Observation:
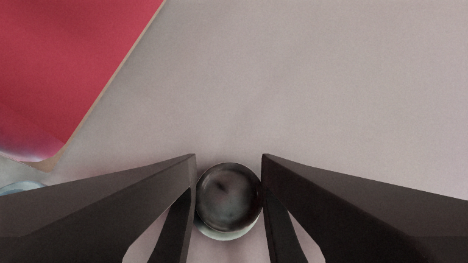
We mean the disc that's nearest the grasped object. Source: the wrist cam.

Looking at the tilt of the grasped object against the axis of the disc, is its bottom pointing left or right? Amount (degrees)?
Right, 1°

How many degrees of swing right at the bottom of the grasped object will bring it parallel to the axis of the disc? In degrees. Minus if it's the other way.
-1

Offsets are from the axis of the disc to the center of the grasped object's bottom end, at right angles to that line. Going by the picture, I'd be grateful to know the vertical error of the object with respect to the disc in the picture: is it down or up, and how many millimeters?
Up, 1 mm

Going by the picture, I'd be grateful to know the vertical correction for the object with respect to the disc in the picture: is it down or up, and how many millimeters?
Down, 1 mm

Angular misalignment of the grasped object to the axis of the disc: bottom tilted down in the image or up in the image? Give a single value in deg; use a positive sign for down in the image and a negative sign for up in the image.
2

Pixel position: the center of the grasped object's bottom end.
(229, 196)

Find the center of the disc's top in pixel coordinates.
(224, 199)

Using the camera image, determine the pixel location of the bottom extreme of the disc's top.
(224, 239)

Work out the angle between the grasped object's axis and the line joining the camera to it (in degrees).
13°

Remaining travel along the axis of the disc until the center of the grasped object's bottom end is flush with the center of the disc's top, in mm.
Unclear when looking along the axis: about 0 to 8 mm. A look from the side would settle it.

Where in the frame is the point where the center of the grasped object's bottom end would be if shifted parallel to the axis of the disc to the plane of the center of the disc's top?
(229, 198)

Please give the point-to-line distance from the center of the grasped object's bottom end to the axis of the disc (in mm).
2 mm
